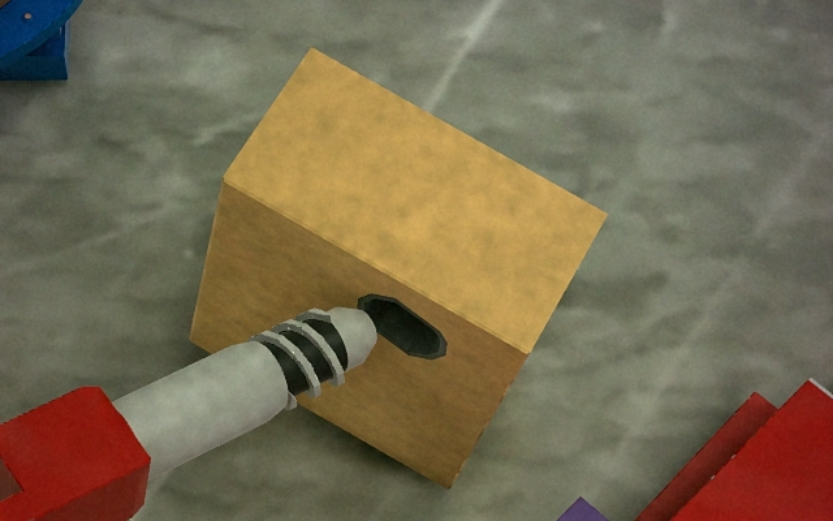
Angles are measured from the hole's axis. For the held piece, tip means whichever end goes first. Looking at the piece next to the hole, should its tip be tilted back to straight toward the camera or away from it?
Its tip should be tilted back toward the camera.

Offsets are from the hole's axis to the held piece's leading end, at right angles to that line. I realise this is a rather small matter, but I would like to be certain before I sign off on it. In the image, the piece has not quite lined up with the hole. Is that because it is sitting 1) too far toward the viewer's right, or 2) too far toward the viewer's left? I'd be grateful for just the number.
2

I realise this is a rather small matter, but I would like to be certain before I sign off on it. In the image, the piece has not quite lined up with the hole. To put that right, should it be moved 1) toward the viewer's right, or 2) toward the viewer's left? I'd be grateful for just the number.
1

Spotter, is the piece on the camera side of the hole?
Yes

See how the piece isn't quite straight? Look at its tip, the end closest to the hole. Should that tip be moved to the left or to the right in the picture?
Left

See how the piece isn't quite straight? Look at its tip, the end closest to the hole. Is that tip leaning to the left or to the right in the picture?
Right
